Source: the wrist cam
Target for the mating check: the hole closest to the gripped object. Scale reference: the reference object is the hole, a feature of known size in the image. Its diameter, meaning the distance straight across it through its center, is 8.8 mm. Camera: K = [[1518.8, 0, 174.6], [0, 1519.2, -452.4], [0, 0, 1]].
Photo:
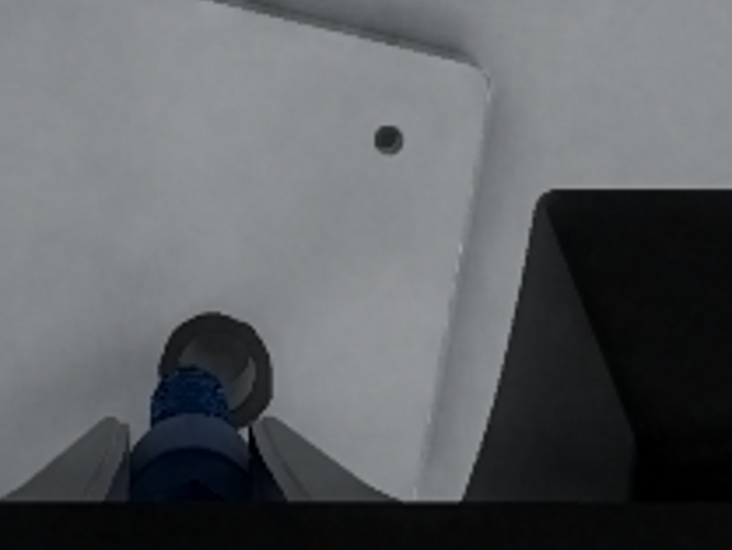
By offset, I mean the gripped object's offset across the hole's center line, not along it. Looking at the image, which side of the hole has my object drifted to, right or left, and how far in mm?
Left, 3.0 mm

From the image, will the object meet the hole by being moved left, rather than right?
No

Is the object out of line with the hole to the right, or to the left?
left
